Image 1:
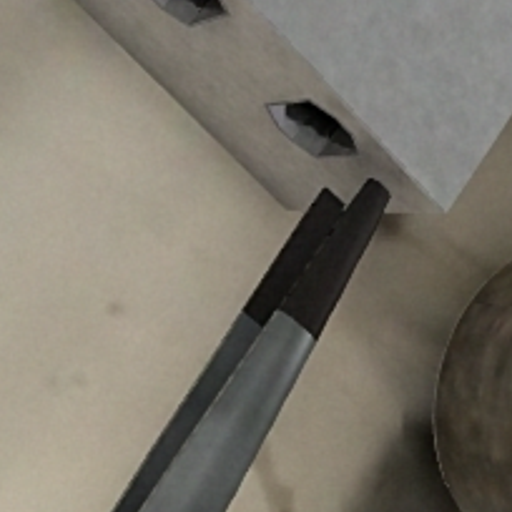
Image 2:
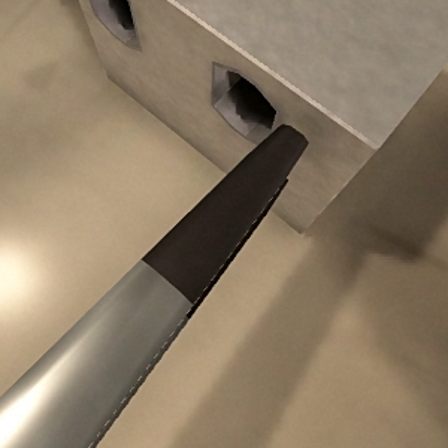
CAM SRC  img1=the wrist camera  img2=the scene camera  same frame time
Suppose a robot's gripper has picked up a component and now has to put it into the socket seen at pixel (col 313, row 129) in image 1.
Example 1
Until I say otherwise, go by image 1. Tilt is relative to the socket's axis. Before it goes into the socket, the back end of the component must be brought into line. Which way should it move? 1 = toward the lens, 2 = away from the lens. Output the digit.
2

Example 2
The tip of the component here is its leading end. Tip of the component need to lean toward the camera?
Yes

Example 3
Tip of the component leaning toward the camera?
No

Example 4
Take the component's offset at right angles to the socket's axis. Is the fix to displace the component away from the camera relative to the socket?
No

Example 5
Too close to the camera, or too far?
Too far.

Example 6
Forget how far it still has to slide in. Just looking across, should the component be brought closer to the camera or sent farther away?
closer

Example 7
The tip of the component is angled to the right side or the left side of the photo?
It is angled to the left side.

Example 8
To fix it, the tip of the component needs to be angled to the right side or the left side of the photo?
It needs to be angled to the right side.

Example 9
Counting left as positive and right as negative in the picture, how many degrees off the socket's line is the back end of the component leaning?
-5°

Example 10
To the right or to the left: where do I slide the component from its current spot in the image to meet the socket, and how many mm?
To the left, 13 mm

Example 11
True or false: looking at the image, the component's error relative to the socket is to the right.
True
